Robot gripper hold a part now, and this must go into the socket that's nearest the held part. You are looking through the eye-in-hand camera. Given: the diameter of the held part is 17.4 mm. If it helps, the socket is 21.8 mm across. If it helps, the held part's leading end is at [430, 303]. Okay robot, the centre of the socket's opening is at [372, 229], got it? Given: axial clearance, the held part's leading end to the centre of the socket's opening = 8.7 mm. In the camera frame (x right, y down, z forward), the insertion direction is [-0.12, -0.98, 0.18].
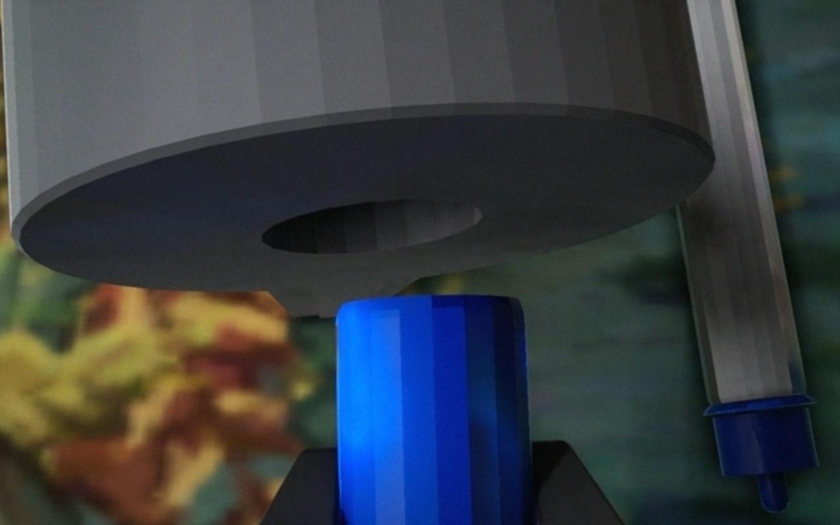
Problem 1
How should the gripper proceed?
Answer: Swing the part's back end 5° right and 3° toward the camera, pivoting on its leading end. Move the part 4.6 mm left and 5.0 mm away from the camera. Then slide it straight in.
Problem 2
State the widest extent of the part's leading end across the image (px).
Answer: 189 px
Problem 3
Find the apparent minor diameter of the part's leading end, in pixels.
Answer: 16 px
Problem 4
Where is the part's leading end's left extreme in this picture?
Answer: [335, 306]
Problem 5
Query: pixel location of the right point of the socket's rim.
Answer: [482, 216]
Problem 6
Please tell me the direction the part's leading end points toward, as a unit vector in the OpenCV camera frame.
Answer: [-0.03, -0.99, 0.13]
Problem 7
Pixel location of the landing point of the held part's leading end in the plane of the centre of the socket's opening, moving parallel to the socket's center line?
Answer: [419, 212]
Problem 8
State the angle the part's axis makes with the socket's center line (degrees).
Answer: 6°
